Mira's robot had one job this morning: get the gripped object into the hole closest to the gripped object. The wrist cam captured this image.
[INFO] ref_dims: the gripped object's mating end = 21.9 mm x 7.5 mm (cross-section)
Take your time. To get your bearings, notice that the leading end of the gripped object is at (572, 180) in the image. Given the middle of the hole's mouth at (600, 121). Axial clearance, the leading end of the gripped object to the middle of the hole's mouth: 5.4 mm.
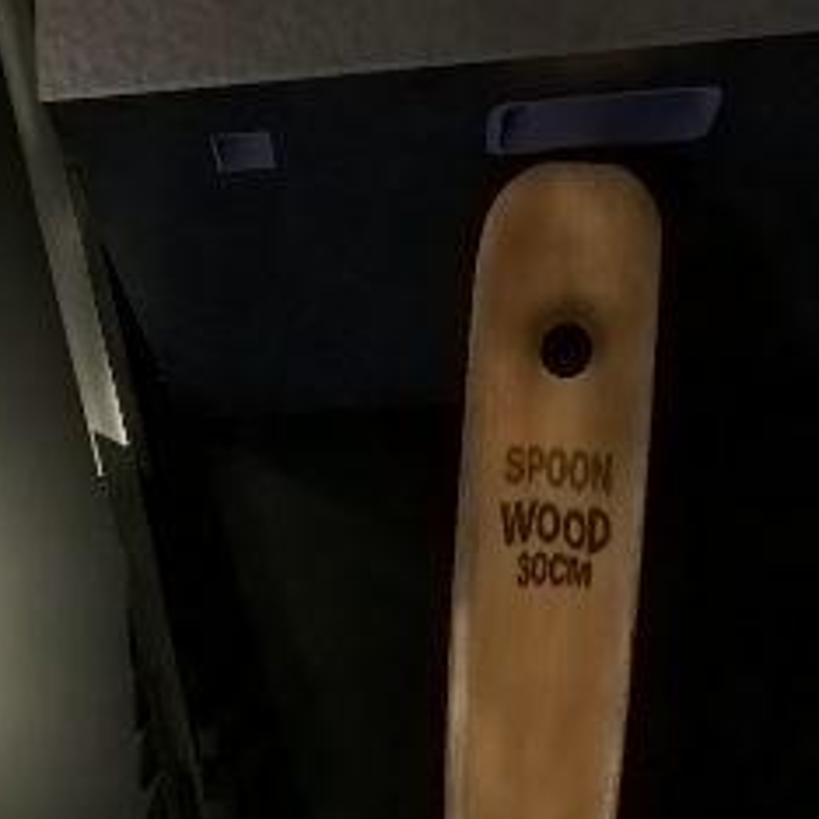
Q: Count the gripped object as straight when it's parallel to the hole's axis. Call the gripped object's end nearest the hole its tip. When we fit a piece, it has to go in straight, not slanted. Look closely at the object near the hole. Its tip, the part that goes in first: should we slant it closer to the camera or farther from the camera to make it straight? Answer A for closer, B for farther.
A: A

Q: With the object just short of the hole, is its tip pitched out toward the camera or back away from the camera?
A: Back away from the camera

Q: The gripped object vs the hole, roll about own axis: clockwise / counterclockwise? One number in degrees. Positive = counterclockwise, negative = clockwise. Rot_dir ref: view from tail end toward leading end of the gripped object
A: -6

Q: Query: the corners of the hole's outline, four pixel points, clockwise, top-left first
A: (503, 106), (710, 88), (694, 136), (498, 152)

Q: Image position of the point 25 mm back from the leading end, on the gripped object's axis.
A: (557, 401)

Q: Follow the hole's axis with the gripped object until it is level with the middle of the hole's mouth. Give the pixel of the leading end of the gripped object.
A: (575, 124)

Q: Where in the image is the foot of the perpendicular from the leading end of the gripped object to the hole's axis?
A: (596, 177)

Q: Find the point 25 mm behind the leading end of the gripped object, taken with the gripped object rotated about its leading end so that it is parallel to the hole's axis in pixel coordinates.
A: (555, 423)

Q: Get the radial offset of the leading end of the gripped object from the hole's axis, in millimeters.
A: 2.8
